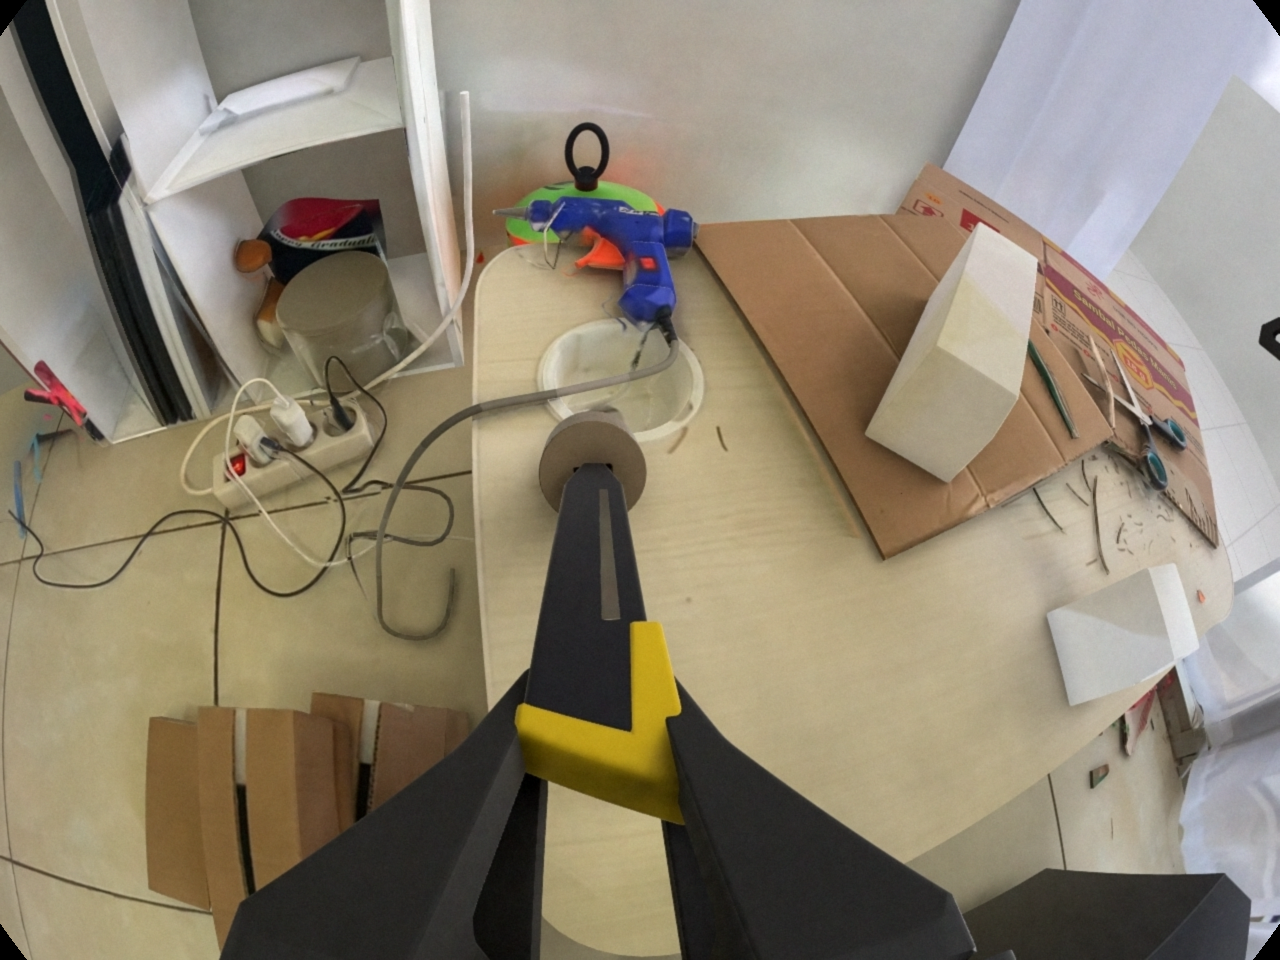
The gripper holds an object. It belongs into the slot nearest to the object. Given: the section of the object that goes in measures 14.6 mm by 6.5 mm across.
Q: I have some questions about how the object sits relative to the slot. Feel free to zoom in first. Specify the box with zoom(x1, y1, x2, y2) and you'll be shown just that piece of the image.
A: zoom(530, 430, 650, 550)
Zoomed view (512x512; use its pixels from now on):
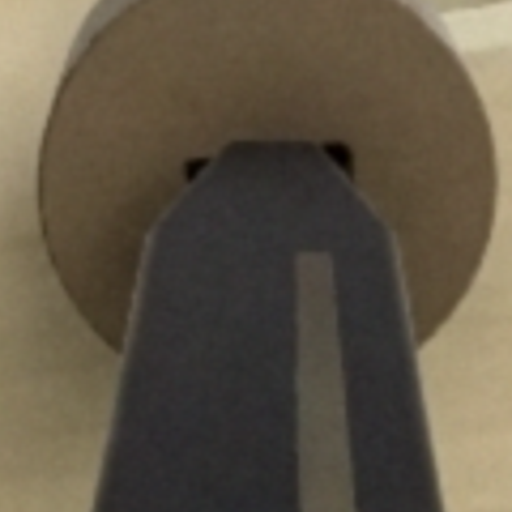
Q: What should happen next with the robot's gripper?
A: Tilt the object's tail end 6° toward the camera, pivoting on its leading end. Roll it 7° counterclockwise, as seen from its tail end. Move the object 0.6 mm left and 3.6 mm away from the camera. Then push it straight in.
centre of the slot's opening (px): (268,190)
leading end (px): (272,154)
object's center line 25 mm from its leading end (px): (271,271)
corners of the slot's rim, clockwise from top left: (174,161), (351,139), (361,220), (185,241)
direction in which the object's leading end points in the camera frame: [-0.08, -0.37, 0.92]
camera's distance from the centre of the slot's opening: 19.7 cm
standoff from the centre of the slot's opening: 1.4 mm
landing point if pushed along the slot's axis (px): (272,150)
